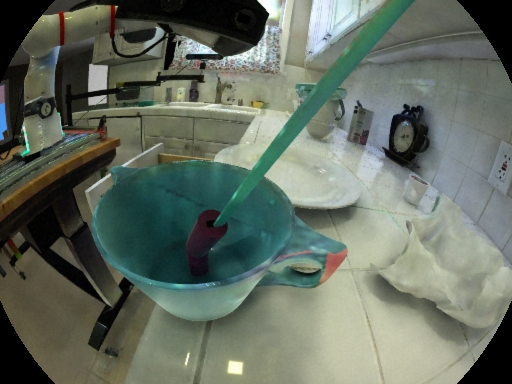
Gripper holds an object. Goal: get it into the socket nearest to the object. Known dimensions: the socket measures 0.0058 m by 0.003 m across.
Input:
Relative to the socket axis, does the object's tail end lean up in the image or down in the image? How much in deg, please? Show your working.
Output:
Leading end at (218, 225)
50 mm back along its center line: (286, 142)
If it were straight, that would be at (285, 140)
The difference has a component of 1.4 px down in the image
At about 2.74 px/mm, that's 1.4 / 2.74 = 0.5 mm
Its tail end leans asin(0.5 / 50) = 1° that way, so its leading end points up in the image
Final answer: down, 1°
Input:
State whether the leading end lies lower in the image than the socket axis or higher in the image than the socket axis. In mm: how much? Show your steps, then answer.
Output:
Leading end at (218, 225), socket at (213, 223)
Gap along the axis ≈ 2.4 mm
Pushed straight in, it lands at (216, 227)
Its miss has a component of 2.6 px down in the image
Scale that way ≈ 2.07 px/mm
Offset = 2.6 / 2.07 = 1.3 mm
Final answer: lower, 1.3 mm
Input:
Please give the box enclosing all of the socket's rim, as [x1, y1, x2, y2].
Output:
[206, 219, 220, 227]
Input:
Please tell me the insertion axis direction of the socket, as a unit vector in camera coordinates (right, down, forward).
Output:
[-0.46, 0.52, 0.72]
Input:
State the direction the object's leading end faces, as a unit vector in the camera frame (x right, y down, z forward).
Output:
[-0.46, 0.51, 0.73]
